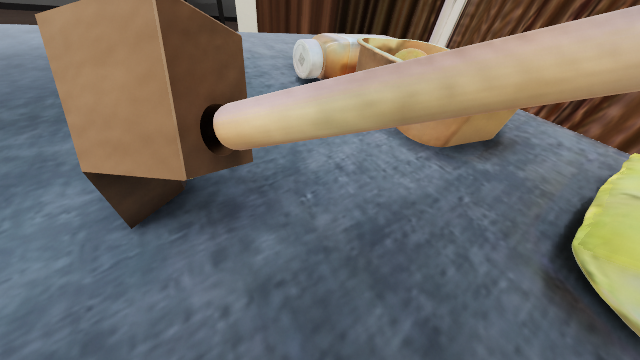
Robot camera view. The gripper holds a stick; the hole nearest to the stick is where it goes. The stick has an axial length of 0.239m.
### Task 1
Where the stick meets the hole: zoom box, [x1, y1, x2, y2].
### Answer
[120, 30, 360, 270]
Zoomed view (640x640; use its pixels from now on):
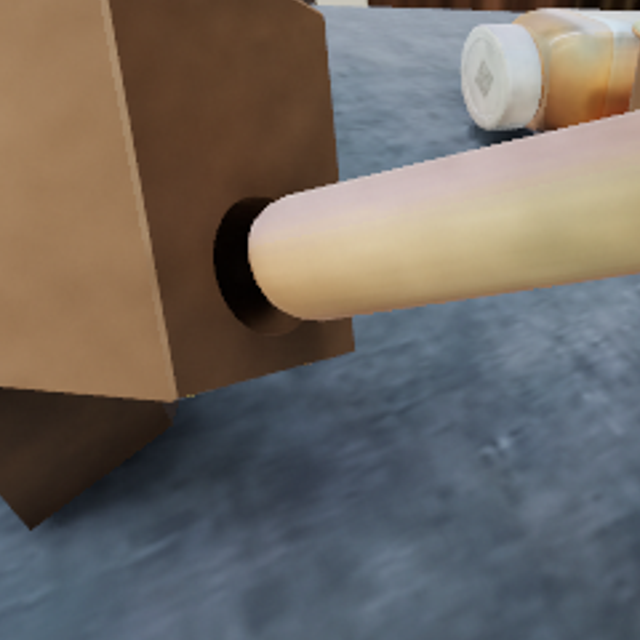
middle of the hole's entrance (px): [271, 267]
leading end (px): [280, 265]
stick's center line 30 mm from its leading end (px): [499, 223]
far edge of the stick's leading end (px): [314, 265]
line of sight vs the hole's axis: 48 degrees
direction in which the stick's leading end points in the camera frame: [-0.94, 0.07, 0.32]
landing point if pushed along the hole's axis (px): [271, 265]
